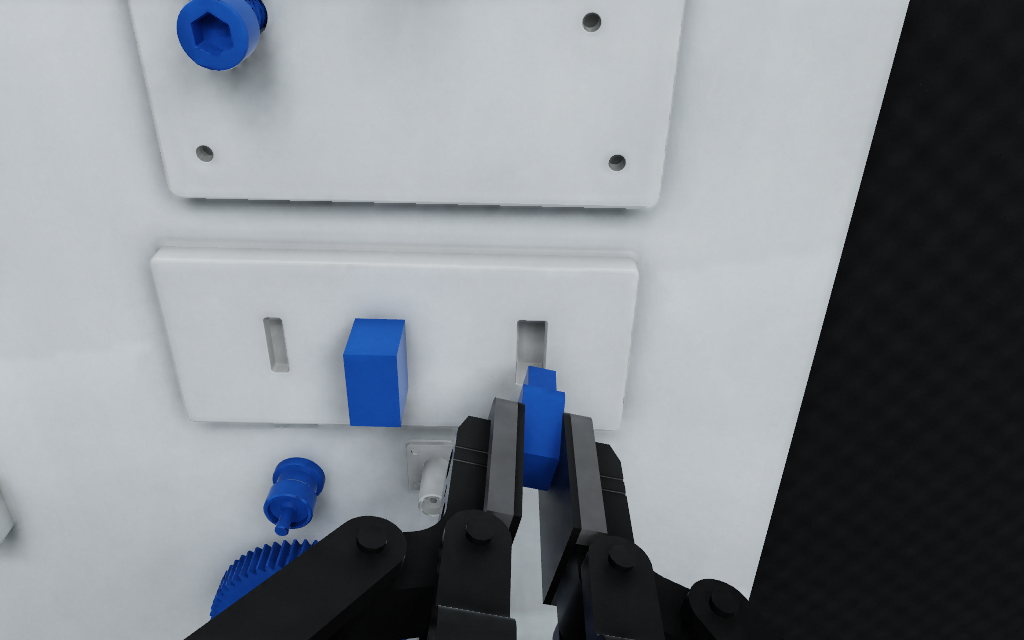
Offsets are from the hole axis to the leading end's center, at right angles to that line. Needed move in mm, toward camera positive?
5.0 mm
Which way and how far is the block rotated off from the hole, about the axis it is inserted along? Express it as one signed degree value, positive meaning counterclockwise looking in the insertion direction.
-13°
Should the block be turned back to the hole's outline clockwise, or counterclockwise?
counterclockwise
